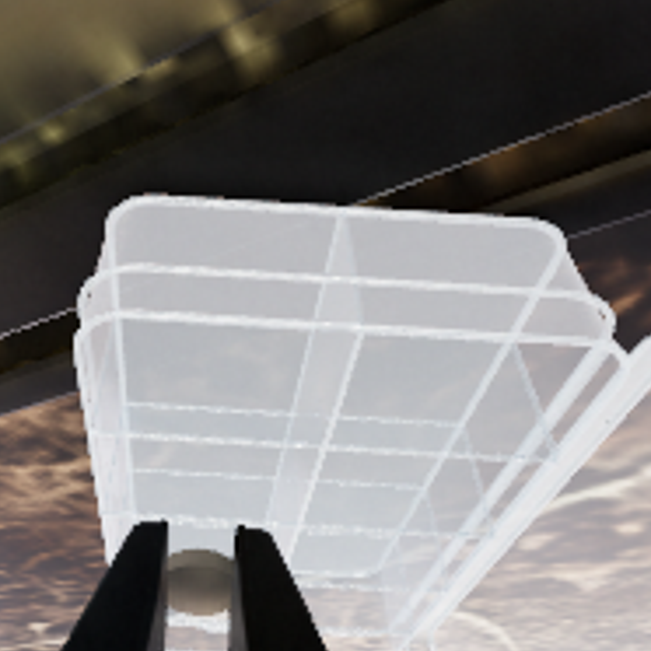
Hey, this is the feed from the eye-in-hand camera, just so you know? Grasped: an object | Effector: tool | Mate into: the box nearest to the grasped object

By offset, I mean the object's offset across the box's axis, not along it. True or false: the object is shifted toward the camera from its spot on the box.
True
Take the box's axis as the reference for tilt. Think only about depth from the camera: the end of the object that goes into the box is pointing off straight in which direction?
Away from the camera
